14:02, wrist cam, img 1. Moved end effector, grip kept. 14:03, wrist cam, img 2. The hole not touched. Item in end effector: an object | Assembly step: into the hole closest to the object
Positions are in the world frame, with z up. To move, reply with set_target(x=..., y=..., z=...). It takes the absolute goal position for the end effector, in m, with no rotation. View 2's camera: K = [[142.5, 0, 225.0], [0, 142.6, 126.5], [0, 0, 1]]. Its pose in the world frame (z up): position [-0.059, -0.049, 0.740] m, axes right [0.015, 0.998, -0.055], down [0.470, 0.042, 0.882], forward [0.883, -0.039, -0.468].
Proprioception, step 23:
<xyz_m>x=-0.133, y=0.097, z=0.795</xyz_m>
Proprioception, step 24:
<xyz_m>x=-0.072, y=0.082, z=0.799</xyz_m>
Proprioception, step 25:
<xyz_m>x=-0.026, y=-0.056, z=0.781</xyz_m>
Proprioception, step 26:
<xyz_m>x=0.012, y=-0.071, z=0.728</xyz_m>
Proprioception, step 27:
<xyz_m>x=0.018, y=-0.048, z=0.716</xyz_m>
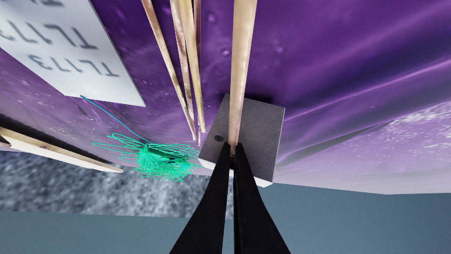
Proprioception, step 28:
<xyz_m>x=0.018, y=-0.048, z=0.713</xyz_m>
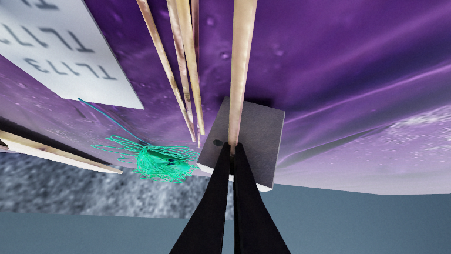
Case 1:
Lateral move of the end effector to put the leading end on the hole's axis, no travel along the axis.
set_target(x=0.018, y=-0.057, z=0.705)
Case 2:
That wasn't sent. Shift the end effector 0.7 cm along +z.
set_target(x=0.018, y=-0.048, z=0.720)
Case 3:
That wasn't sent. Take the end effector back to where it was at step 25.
set_target(x=-0.026, y=-0.056, z=0.781)
